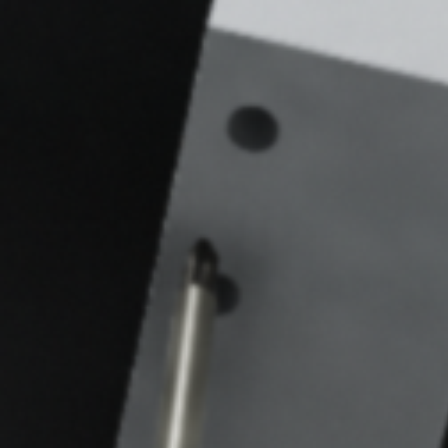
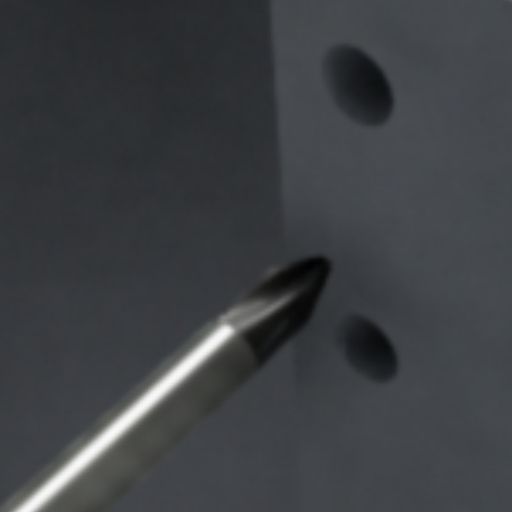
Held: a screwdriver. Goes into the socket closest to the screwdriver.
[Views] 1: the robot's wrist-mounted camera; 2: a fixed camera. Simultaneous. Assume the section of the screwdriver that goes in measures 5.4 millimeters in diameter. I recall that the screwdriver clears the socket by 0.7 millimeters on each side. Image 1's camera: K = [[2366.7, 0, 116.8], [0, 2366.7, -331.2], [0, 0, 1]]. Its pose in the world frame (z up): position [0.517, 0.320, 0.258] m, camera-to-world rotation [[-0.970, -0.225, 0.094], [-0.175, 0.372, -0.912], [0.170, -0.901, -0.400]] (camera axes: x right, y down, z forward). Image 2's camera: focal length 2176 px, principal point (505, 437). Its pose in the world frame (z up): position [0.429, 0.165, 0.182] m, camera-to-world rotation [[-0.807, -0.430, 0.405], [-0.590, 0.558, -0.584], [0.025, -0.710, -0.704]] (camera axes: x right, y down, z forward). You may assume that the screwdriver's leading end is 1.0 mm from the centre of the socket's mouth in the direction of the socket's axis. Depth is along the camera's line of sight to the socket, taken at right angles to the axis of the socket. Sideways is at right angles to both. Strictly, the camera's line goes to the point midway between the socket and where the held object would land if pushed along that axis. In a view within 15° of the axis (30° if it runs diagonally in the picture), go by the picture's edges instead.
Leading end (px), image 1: (203, 241)
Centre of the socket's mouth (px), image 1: (214, 293)
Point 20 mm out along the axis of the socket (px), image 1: (193, 391)
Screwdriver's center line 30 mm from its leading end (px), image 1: (184, 391)
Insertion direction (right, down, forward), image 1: [0.17, -0.37, 0.91]
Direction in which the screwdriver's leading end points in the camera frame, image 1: [0.11, -0.38, 0.92]
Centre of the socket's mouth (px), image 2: (365, 347)
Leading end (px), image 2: (326, 262)
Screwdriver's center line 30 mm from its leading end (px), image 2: (85, 479)
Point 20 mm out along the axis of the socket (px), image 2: (205, 483)
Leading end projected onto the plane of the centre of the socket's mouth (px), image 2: (334, 255)
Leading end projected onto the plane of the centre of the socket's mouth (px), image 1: (204, 236)
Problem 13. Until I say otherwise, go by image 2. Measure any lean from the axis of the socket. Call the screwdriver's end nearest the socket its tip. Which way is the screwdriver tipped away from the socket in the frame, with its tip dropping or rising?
rising
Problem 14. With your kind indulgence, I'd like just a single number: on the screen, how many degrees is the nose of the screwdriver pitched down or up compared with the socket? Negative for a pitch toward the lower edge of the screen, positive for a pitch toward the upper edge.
+3°
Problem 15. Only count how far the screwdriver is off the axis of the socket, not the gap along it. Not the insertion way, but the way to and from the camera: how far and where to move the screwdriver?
5.0 mm farther from the camera
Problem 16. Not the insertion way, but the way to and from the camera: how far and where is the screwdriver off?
5.0 mm too close to the camera
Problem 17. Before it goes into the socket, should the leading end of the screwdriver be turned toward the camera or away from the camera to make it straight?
toward
